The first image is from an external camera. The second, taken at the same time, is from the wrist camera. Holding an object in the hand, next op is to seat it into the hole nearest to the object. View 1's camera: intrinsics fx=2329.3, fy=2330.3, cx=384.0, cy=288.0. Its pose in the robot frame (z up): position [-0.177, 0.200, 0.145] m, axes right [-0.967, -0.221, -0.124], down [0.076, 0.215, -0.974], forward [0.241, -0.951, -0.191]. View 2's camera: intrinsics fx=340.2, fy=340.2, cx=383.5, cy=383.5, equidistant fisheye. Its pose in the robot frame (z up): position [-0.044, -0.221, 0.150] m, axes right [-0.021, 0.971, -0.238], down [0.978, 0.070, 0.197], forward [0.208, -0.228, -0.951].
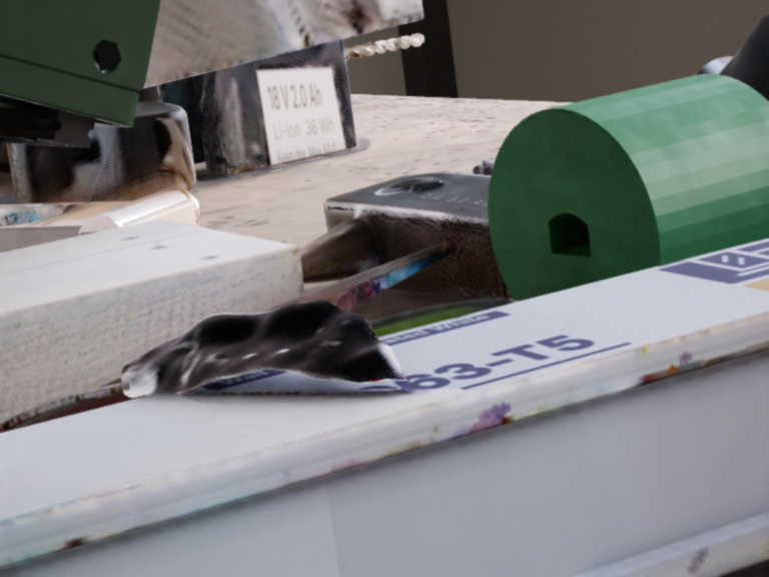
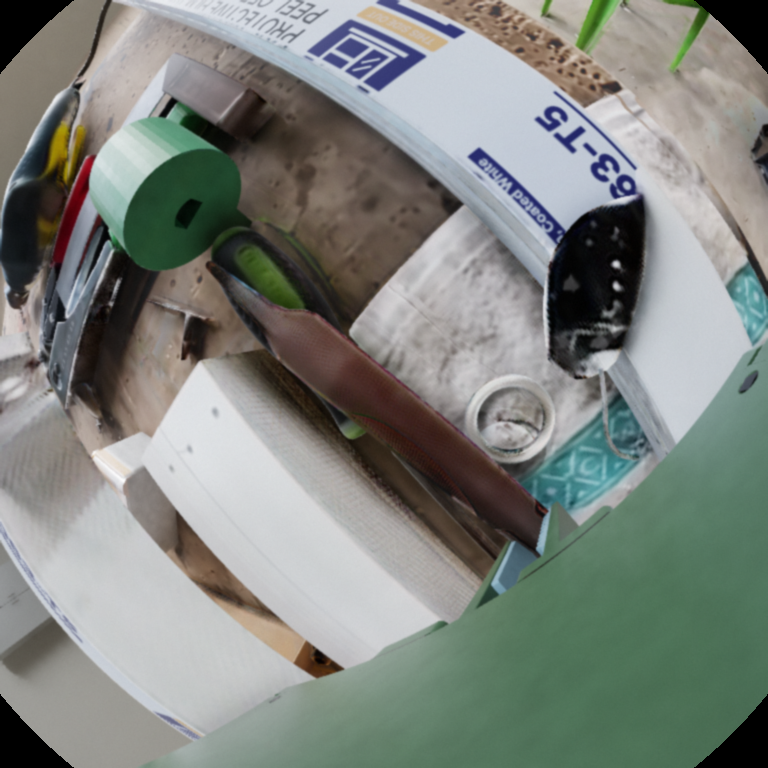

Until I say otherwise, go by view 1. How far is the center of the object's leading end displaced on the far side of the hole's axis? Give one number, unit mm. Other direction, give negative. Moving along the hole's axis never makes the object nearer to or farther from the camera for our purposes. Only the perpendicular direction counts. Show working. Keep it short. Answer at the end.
View 1: leading end at [452, 245], hole at [568, 234]
View 2: leading end at [207, 263], hole at [186, 213]
Let g be the gap along the axis, d the offset away from view 1's camera, and s the offset downward in view 1
s ≈ -4.6 mm
In view 1 it looks 26.5 mm out along the axis: 0.76 g + 0.65 d = 26.5
In view 2 it looks 8.3 mm across the axis (down is positive): 0.84 d - 0.54 s = 8.3
Solving: g = 28.9 mm, d = 6.9 mm
Final answer: +6.9
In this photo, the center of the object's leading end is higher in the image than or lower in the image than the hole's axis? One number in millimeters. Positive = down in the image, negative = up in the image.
-4.6
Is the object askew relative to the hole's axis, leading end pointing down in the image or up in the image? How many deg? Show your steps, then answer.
Leading end at [452, 245]
50 mm back along its center line: [281, 320]
If it were straight, that would be at [275, 291]
The difference has a component of 29.3 px down in the image
At about 4.6 px/mm, that's 29.3 / 4.6 = 6.4 mm
Its back end leans asin(6.4 / 50) = 7° that way, so its leading end points up in the image
Final answer: Up, 7°
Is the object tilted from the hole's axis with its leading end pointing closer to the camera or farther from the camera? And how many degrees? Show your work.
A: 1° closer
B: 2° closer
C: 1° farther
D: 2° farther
Leading end at [452, 245]
50 mm back along its center line: [281, 320]
If it were straight, that would be at [275, 291]
The difference has a component of 3.6 px farther from the camera
At about 2.51 px/mm, that's 3.6 / 2.51 = 1.4 mm
Its back end leans asin(1.4 / 50) = 2° that way, so its leading end points closer to the camera
Final answer: B
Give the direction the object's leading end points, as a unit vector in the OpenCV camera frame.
[0.76, -0.34, 0.55]
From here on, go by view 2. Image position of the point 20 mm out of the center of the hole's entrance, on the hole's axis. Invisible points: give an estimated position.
[210, 236]
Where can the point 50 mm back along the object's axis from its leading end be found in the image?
[301, 344]
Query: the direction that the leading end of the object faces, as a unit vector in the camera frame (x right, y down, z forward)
[-0.76, -0.64, -0.08]
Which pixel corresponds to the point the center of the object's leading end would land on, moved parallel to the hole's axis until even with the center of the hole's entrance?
[173, 228]
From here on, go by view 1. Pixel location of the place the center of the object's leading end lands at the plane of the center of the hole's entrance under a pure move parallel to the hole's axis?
[545, 220]
